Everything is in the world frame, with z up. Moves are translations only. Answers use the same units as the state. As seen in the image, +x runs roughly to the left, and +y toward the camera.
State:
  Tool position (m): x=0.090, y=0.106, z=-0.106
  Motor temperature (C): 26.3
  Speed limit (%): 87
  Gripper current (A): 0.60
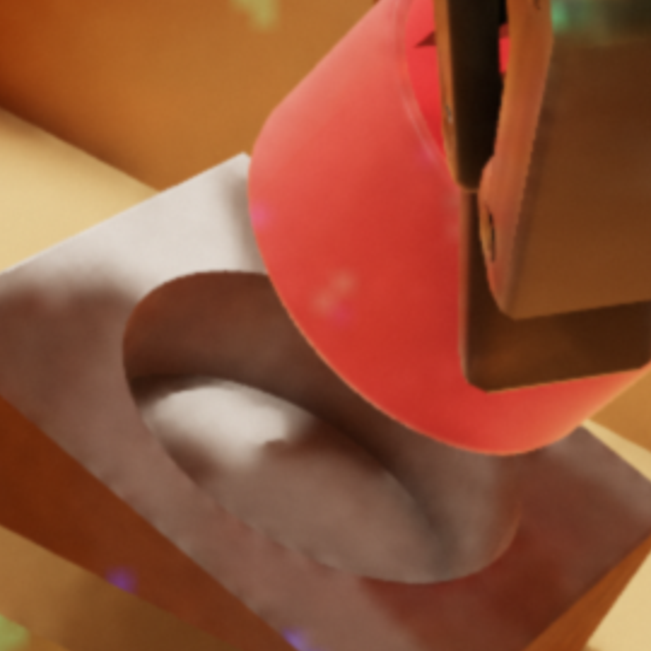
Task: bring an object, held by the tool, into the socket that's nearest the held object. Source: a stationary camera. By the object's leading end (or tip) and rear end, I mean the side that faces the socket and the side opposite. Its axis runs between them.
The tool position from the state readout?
x=0.090, y=0.106, z=-0.106
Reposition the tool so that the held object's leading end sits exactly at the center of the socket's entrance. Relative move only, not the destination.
x=0.000, y=0.000, z=-0.024
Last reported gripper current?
0.60 A
